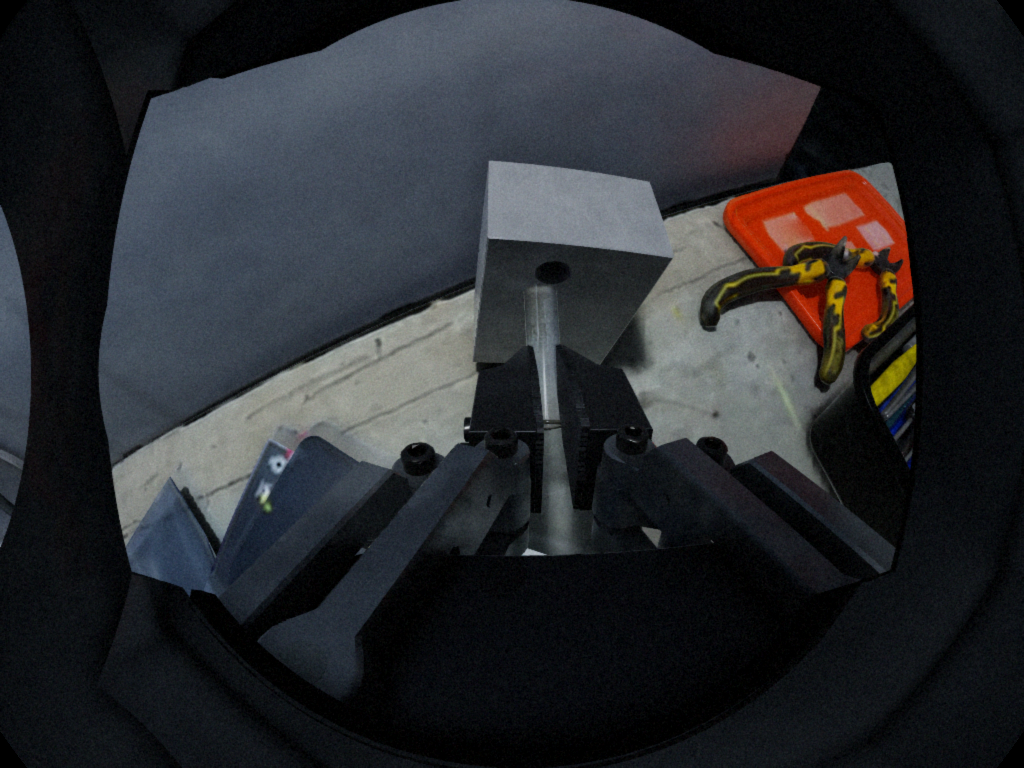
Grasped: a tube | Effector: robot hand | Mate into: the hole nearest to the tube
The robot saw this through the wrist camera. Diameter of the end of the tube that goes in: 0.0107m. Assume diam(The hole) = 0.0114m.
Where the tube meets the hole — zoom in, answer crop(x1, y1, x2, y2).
crop(420, 220, 620, 420)
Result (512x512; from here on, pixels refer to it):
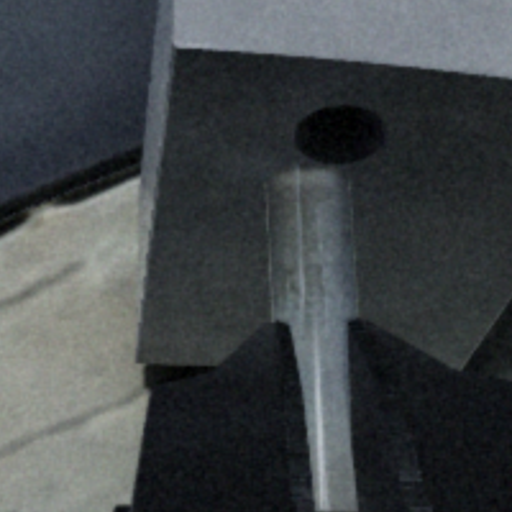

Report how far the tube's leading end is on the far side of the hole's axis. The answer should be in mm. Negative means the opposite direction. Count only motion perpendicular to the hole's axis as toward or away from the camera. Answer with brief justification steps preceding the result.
Leading end at (307, 183), hole at (340, 135)
Gap along the axis ≈ 1.1 mm
Pushed straight in, it lands at (307, 176)
Its miss has a component of 38.5 px further from the camera
Scale that way ≈ 4.81 px/mm
Offset = 38.5 / 4.81 = 8.0 mm
So: +8.0

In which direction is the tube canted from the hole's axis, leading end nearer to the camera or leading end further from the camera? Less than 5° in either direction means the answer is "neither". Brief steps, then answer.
Leading end at (307, 183)
30 mm back along its center line: (320, 410)
If it were straight, that would be at (322, 399)
The difference has a component of 12.8 px further from the camera
At about 3.54 px/mm, that's 12.8 / 3.54 = 3.6 mm
Its tail end leans asin(3.6 / 30) = 7° that way, so its leading end points nearer to the camera
So: nearer

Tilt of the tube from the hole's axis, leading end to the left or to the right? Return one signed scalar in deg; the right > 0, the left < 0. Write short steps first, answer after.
Leading end at (307, 183)
30 mm back along its center line: (320, 410)
If it were straight, that would be at (322, 399)
The difference has a component of 3.2 px to the left
At about 8.67 px/mm, that's 3.2 / 8.67 = 0.4 mm
Its tail end leans asin(0.4 / 30) = 1° that way, so its leading end points to the right
So: +1

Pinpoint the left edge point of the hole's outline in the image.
(292, 139)

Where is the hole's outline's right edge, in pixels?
(387, 132)

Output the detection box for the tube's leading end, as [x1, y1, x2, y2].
[265, 162, 350, 203]

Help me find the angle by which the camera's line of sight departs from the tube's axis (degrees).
61

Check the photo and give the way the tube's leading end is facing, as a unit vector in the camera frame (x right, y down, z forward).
[-0.03, -0.96, 0.28]

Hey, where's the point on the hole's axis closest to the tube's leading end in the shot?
(341, 142)
